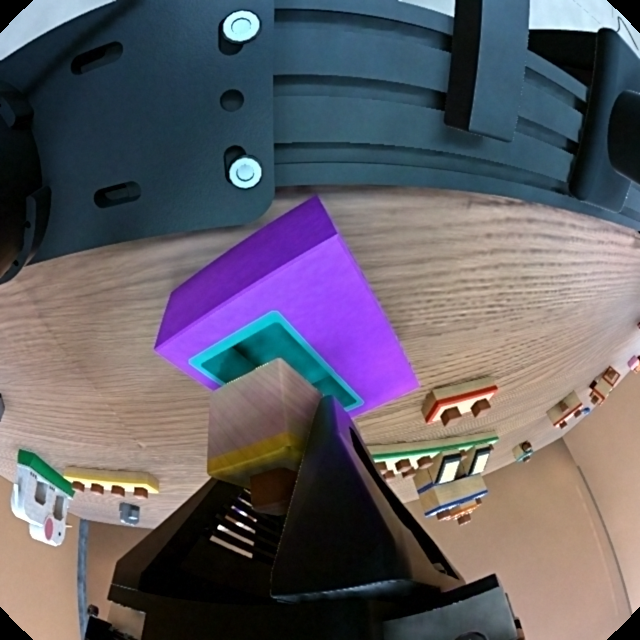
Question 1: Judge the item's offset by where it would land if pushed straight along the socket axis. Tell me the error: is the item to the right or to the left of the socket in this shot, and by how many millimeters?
To the right, 1 millimeter

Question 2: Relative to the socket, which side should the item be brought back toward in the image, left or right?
Left

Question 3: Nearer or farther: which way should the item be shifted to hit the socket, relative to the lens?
Nearer
